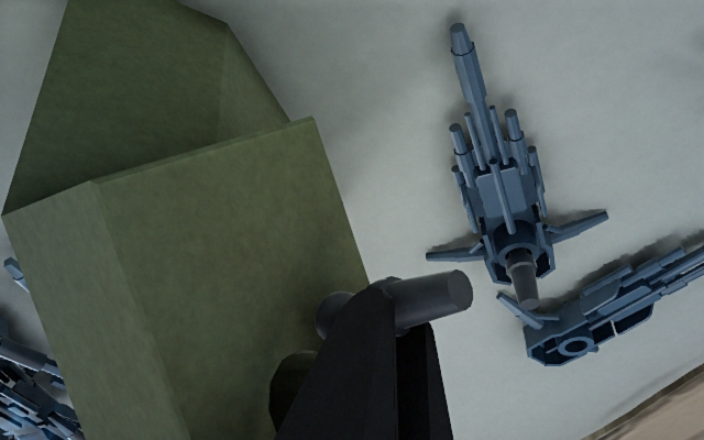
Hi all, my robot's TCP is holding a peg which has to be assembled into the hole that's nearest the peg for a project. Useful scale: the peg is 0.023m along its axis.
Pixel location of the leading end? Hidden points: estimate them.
[323, 324]

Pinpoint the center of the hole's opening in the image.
[306, 399]

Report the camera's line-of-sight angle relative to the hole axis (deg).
43.0

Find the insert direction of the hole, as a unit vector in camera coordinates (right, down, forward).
[-0.72, 0.17, 0.67]

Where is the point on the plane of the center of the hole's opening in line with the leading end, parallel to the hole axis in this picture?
[308, 325]

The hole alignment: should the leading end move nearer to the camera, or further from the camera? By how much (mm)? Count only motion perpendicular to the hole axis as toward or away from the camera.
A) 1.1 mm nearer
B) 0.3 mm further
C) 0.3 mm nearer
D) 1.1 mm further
A

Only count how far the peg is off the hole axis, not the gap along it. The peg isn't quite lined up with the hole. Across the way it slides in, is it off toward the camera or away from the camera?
away

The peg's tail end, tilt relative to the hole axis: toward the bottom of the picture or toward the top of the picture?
Up

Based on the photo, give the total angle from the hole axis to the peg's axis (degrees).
4.8
